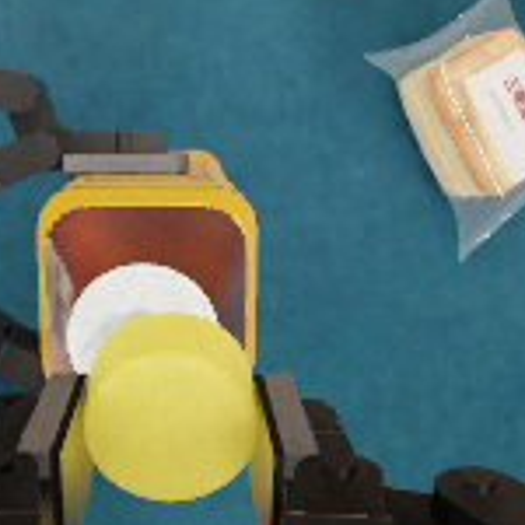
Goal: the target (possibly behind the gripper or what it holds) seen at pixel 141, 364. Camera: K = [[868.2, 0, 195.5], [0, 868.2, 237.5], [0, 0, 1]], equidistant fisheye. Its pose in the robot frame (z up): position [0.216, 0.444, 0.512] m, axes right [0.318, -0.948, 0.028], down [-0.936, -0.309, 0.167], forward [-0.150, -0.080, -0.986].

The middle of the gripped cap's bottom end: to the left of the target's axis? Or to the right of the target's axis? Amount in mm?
Right, 5.9 mm

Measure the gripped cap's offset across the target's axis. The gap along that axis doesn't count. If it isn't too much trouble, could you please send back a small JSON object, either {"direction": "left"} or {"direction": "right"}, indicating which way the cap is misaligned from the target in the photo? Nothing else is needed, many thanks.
{"direction": "right"}

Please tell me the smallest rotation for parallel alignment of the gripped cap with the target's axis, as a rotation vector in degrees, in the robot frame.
[-3, 9, 0]

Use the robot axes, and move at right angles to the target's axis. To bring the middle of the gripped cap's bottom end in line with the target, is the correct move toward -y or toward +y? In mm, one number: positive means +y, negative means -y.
+6.2

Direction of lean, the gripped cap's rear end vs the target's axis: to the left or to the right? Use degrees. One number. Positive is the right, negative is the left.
+1

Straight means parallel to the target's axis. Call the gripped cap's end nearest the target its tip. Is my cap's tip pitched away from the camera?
No.

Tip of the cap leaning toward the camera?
Yes

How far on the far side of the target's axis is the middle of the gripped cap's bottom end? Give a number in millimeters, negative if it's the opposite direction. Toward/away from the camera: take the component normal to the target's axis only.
+2.0

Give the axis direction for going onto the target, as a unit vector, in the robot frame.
[0.00, 0.00, -1.00]
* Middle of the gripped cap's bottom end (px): (170, 385)
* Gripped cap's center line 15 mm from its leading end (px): (170, 426)
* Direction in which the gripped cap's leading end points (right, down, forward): [-0.03, -0.32, 0.95]
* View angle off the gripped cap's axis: 28 deg
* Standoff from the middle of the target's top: 6.3 mm
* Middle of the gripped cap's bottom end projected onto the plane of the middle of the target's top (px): (170, 375)
